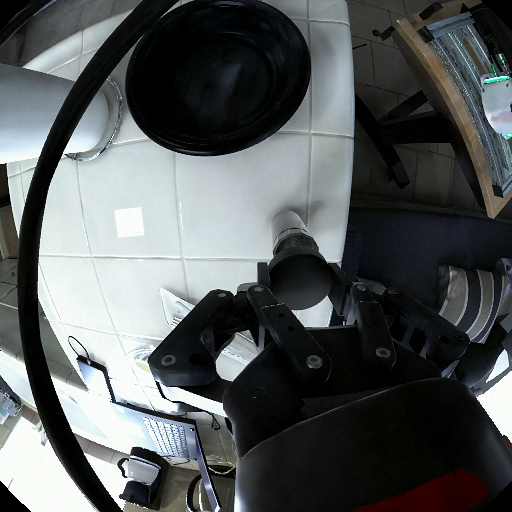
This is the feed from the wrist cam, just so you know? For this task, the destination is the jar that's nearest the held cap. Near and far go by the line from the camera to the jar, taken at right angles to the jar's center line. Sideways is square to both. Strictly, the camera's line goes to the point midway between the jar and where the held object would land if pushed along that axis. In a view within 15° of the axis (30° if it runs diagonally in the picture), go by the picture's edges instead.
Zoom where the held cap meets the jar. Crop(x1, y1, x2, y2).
crop(230, 200, 350, 320)
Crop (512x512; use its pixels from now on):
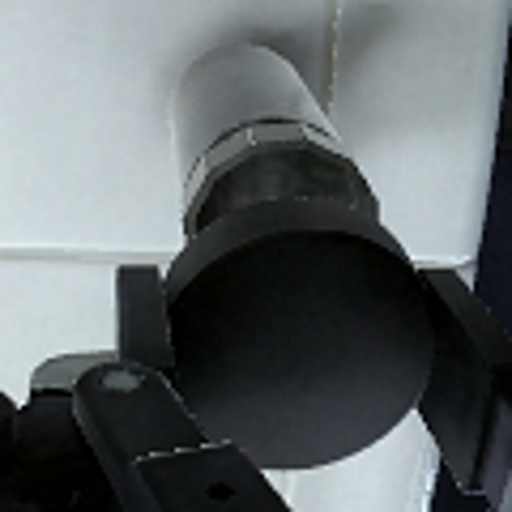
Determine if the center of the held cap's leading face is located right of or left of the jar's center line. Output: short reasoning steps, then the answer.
Leading end at (288, 319), jar at (283, 234)
Gap along the axis ≈ 33.1 mm
Pushed straight on, it lands at (263, 240)
Its miss has a component of 20.7 px left
Scale that way ≈ 5.09 px/mm
Offset = 20.7 / 5.09 = 4.1 mm
Answer: Left
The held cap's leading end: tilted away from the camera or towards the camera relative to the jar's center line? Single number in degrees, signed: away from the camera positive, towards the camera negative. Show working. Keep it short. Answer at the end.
If it were straight, the held cap would be seen about 29° from end-on
It's seen about 33° from end-on
Its back end leans 33 - 29 = 4° away from the camera, so its leading end points towards the camera
Answer: -4
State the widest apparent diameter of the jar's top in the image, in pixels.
200
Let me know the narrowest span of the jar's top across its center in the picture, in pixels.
181
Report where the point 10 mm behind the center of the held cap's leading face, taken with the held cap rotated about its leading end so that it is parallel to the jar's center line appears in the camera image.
(297, 349)
